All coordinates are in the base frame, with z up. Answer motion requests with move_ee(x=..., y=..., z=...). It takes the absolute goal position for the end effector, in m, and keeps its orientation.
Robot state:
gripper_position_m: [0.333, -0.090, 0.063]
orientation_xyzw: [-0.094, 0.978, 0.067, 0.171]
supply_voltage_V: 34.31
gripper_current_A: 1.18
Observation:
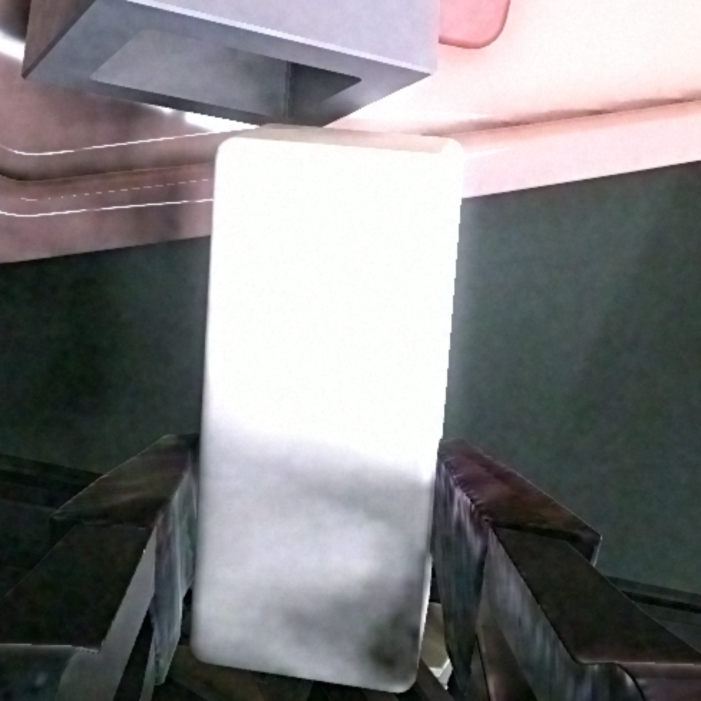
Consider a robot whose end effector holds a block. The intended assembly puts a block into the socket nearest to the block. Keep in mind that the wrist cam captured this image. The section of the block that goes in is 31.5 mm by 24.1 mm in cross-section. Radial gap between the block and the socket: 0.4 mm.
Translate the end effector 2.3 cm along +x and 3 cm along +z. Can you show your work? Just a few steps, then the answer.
Now at [0.333, -0.090, 0.063]
Move by [0.023, 0.000, 0.030]
x: 0.333 + 0.023 = 0.356
y: -0.090 + 0.000 = -0.090
z: 0.063 + 0.030 = 0.093
Answer: move_ee(x=0.356, y=-0.090, z=0.093)
